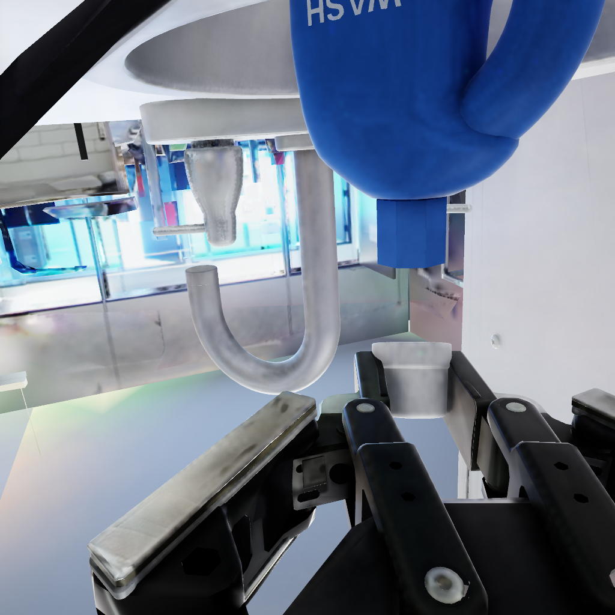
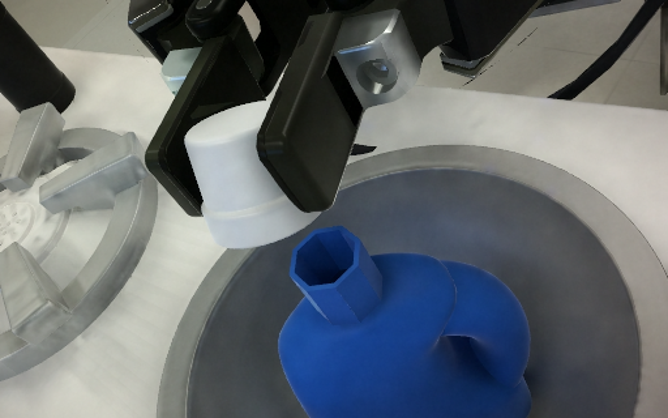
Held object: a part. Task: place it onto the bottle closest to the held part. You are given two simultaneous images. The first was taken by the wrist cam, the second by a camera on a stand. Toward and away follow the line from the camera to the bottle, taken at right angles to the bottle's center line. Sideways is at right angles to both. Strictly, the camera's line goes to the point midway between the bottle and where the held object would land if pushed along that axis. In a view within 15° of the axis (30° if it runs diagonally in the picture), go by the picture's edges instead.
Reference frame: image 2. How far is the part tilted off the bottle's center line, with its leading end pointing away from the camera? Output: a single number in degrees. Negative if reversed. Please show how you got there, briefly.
If it were straight, the part would be seen about 46° from end-on
It's seen about 67° from end-on
Its tail end leans 67 - 46 = 21° farther from the camera, so its leading end points closer to the camera
Answer: -21
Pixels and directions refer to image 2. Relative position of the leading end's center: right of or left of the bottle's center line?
left
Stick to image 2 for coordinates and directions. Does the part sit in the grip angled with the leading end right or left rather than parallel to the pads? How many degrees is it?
1° right
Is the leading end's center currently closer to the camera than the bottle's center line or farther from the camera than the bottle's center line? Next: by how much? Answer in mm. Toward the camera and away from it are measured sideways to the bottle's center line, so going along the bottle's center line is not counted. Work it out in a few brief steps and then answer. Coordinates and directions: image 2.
Image 2: leading end at [269, 218], bottle at [324, 257]
Image 1: leading end at [411, 343], bottle at [411, 260]
Let g be the gap along the axis, d the offset away from image 2's camera, and s the offset to the right in image 2
s ≈ -5.4 mm
In image 2 it looks 13.6 mm out along the axis: 0.65 g + 0.76 d + 0.02 s = 13.6
In image 1 it looks 27.0 mm out along the axis: 0.98 g + 0.18 d + 0.12 s = 27.0
Solving: g = 29.5 mm, d = -7.2 mm
Answer: 7.2 mm closer
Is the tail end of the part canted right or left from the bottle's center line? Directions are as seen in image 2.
right
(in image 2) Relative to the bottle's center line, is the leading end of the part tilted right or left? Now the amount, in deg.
14° left
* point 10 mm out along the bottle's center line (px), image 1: [411, 293]
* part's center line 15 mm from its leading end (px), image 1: [411, 390]
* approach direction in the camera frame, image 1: [-0.07, -0.95, -0.30]
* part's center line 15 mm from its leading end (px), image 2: [246, 155]
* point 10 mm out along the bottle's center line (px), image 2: [309, 235]
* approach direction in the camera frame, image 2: [0.35, 0.59, 0.72]
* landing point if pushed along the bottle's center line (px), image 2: [320, 288]
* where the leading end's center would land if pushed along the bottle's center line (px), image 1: [410, 254]
